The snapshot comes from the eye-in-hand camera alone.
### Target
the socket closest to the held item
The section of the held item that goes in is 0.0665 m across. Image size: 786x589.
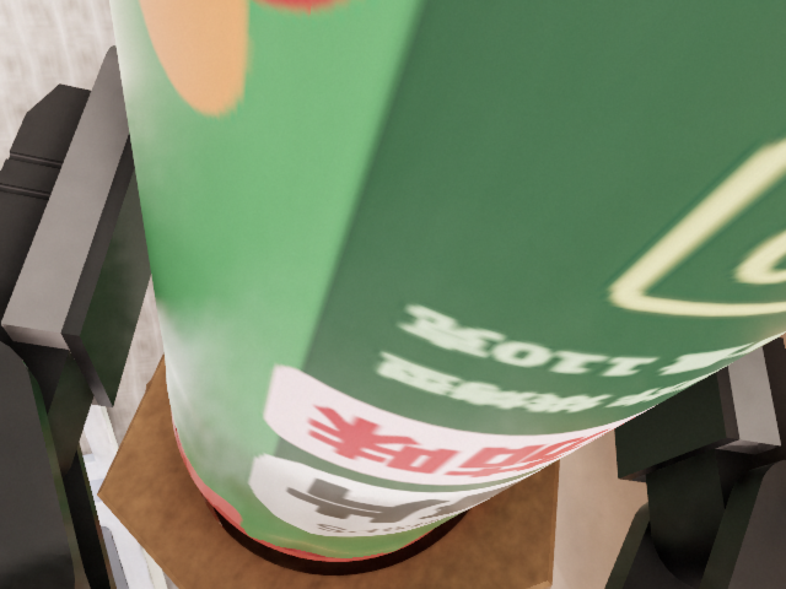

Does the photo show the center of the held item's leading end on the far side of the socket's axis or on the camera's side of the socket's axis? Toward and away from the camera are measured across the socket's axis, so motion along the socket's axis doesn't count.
camera's side
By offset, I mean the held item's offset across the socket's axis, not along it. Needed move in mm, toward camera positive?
-0.7 mm
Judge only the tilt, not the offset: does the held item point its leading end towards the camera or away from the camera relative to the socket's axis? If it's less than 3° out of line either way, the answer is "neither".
away
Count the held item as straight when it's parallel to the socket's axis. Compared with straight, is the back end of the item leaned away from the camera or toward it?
Toward the camera
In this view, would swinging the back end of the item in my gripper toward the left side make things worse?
No
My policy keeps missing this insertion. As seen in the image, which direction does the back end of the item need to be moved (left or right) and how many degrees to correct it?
Left, 14 degrees
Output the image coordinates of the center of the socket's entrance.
(344,413)
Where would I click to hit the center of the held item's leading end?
(338,392)
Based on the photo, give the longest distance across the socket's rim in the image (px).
312
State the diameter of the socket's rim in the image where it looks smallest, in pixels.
280
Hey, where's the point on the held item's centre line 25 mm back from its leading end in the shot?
(361,345)
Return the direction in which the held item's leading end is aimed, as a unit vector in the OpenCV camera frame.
[-0.24, 0.46, 0.86]
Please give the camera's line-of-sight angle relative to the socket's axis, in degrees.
27
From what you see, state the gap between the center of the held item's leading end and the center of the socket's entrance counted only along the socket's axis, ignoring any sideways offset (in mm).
11.2
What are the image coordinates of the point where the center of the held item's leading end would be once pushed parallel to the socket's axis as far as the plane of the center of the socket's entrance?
(344,416)
